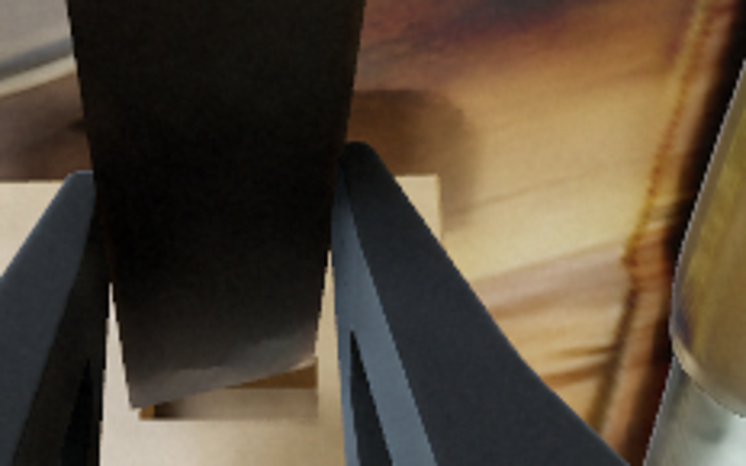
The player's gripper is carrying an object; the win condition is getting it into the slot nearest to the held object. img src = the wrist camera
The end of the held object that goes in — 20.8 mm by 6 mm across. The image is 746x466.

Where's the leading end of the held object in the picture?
(217, 360)
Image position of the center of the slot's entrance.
(229, 387)
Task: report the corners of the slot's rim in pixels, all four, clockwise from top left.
(144, 356), (317, 355), (318, 419), (138, 420)
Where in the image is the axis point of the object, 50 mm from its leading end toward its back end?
(218, 122)
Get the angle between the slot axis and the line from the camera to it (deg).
20.2°
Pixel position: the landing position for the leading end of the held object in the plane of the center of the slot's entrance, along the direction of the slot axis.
(231, 416)
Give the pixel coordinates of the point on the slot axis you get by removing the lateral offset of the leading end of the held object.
(216, 330)
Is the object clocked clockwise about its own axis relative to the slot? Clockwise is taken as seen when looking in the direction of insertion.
No
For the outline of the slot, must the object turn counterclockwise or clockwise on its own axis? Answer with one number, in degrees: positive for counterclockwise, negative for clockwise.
-14.8
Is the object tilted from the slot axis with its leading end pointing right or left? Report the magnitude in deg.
Left, 5.4°
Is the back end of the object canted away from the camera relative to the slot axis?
No
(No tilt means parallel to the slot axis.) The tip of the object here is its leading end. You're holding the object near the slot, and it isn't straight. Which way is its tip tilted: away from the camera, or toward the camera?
away
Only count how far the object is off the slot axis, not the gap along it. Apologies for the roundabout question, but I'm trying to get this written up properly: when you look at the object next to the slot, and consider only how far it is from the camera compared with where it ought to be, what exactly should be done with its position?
Move it farther from the camera
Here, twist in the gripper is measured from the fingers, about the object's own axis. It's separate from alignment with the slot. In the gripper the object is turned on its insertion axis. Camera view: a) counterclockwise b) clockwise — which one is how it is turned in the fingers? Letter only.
a
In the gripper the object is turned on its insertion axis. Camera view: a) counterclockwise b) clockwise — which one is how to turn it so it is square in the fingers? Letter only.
b
